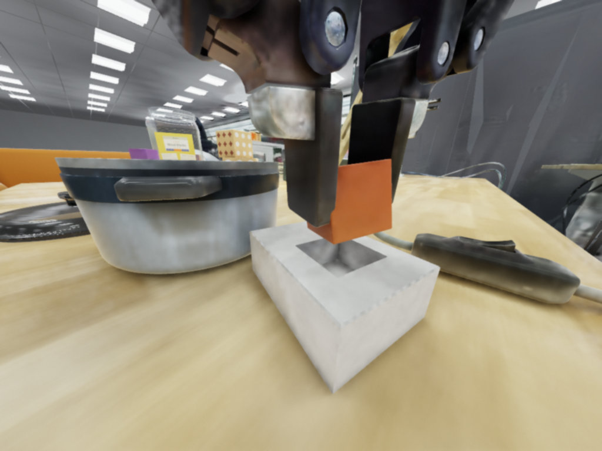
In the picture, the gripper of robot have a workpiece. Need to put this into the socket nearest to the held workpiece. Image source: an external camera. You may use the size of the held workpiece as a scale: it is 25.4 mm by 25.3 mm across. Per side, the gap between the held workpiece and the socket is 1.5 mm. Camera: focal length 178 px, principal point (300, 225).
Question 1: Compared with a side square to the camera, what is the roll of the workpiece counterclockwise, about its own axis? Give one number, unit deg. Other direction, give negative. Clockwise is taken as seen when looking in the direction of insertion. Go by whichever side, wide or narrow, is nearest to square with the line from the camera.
+31
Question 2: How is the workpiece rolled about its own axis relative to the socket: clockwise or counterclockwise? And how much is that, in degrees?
clockwise, 13°
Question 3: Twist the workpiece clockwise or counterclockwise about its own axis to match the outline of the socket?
counterclockwise
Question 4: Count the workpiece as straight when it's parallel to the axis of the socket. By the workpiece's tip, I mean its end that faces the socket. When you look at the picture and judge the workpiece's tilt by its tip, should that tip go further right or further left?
The tip should go further left.
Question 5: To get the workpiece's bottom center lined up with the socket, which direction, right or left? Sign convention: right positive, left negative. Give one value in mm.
-1.8
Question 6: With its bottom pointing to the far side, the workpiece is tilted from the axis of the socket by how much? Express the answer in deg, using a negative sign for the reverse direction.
-1
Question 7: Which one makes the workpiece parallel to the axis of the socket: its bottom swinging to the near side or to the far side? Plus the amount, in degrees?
far side, 1°
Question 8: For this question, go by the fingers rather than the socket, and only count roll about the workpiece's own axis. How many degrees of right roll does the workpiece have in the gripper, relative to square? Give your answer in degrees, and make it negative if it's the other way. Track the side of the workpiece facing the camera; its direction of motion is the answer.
-11
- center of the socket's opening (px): (338, 250)
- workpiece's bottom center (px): (345, 228)
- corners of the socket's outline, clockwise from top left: (294, 245), (339, 234), (387, 256), (337, 277)
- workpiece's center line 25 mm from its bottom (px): (340, 167)
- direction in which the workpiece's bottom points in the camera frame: [0.14, 0.95, 0.26]
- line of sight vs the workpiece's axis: 72°
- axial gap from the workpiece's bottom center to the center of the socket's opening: 10.1 mm
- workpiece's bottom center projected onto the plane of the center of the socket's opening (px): (343, 250)
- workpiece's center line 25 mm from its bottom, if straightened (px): (352, 166)
